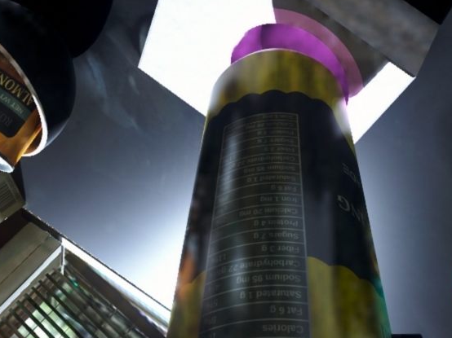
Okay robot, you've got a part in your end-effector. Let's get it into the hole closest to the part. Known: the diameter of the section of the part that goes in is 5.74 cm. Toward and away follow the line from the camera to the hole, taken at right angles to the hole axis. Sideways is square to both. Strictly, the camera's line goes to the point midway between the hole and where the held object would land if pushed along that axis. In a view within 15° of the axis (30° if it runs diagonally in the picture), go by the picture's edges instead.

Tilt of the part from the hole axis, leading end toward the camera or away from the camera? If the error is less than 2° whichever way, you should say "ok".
away
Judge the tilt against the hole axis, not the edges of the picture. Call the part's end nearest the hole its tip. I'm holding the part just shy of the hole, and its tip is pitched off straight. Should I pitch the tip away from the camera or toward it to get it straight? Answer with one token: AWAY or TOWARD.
TOWARD
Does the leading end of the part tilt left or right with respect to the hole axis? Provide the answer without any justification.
left
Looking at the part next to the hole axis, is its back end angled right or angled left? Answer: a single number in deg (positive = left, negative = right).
-21
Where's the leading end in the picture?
(276, 97)
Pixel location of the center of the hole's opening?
(286, 82)
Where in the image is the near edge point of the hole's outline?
(320, 40)
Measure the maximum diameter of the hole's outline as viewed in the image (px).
130
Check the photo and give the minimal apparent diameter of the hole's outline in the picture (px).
98
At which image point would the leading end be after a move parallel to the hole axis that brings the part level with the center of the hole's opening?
(288, 83)
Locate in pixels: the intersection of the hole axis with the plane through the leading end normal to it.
(275, 96)
